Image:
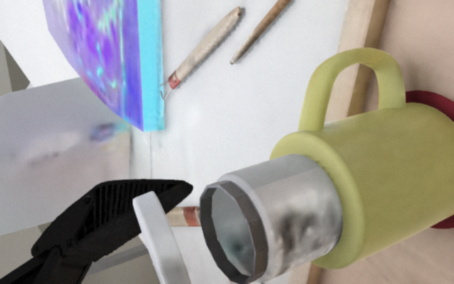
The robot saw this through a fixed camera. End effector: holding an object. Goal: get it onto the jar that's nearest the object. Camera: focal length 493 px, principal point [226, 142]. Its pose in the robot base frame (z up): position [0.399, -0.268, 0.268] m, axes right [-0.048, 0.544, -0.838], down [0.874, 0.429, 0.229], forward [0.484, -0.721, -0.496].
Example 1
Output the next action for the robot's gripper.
Tilt the object's tail end 15.9 deg towards the camera, pivoting on its leading end. Move the object 2.7 mm down in the image and 4.6 mm towards the camera. Then slide it straight on.
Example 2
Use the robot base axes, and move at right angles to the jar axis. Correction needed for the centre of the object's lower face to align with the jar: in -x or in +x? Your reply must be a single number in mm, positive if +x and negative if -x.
-1.4
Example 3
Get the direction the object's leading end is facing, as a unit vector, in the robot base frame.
[-0.21, 0.17, -0.96]
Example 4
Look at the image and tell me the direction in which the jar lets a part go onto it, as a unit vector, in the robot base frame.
[0.00, 0.00, -1.00]
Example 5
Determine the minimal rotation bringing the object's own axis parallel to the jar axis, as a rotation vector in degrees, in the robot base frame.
[-10, -12, 0]
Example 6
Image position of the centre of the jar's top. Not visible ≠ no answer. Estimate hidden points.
[225, 234]
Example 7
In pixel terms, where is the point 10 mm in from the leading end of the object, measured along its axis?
[154, 256]
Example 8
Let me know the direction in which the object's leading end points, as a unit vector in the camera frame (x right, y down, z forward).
[0.91, -0.33, 0.25]
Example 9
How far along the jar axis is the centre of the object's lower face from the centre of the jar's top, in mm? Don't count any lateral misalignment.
26.6 mm
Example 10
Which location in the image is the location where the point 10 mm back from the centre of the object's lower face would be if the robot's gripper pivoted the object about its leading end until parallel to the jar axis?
[154, 255]
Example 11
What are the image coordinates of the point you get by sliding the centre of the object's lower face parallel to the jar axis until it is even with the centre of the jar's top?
[219, 230]
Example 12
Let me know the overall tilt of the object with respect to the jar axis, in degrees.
16.0
